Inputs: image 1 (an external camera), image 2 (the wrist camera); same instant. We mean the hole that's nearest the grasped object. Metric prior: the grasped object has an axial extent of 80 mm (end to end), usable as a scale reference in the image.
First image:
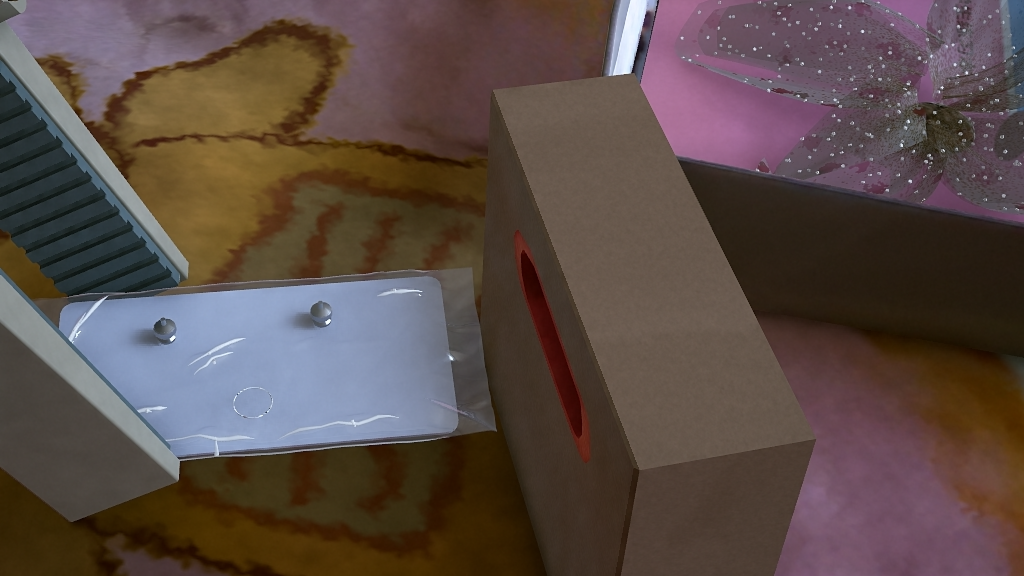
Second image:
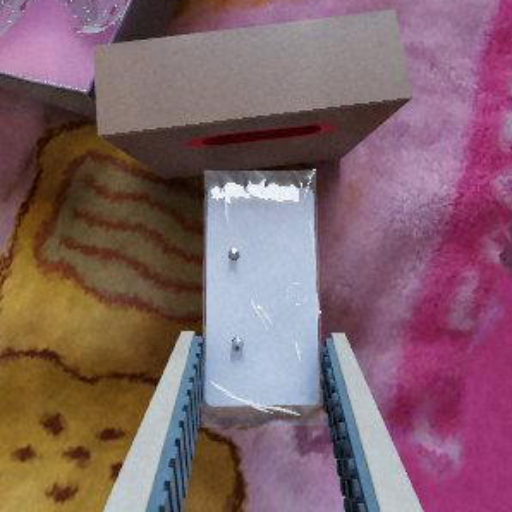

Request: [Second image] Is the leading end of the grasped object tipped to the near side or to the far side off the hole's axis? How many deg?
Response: 0.8° to the near side
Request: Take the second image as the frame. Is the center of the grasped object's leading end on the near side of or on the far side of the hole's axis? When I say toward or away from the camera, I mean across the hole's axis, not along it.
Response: Far side
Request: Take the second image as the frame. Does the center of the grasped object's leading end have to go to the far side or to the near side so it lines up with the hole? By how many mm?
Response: 2 mm to the near side
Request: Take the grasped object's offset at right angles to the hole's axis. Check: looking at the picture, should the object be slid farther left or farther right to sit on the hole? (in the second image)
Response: Farther right
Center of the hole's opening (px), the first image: (549, 338)
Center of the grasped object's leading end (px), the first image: (484, 346)
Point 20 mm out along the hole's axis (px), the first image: (438, 355)
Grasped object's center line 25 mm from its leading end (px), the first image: (342, 356)
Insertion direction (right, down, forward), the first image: [0.97, -0.14, 0.20]
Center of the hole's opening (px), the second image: (261, 135)
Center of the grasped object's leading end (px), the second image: (260, 169)
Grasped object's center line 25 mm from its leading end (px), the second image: (260, 244)
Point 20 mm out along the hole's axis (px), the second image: (269, 193)
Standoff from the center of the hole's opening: 11 mm
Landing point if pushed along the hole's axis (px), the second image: (255, 137)
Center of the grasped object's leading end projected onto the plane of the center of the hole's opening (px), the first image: (546, 336)
